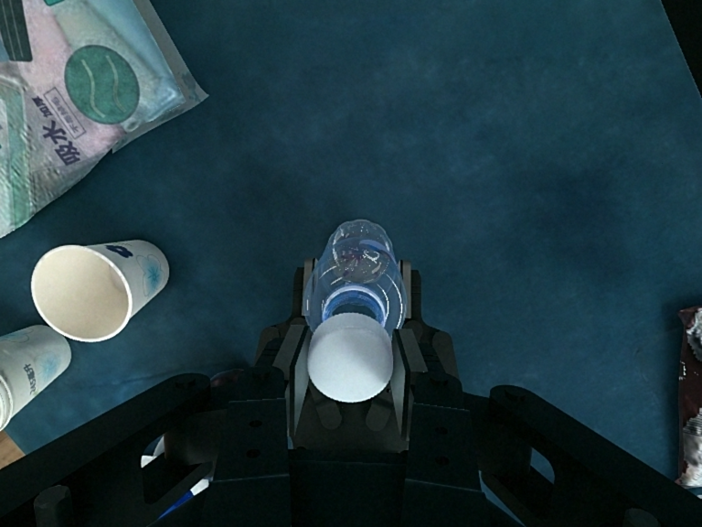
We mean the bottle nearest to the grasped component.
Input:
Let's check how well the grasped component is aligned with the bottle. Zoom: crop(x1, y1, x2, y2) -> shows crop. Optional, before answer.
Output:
crop(260, 250, 430, 420)
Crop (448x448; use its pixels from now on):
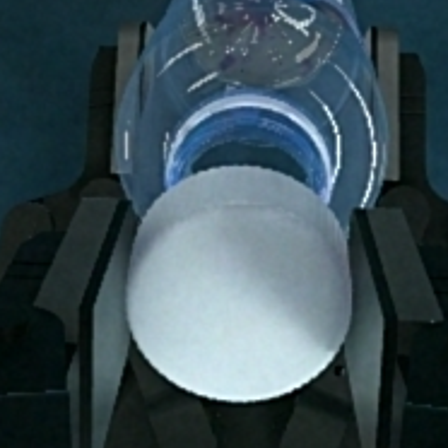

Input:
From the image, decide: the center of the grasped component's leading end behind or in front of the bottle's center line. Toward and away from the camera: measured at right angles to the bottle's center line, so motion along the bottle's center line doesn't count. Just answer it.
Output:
In front

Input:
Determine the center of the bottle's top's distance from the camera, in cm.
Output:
20.0 cm

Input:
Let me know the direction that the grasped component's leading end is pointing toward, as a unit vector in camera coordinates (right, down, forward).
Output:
[0.02, -0.31, 0.95]

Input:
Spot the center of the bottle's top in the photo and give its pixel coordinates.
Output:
(246, 203)

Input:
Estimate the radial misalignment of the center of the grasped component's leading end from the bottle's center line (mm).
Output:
5.0
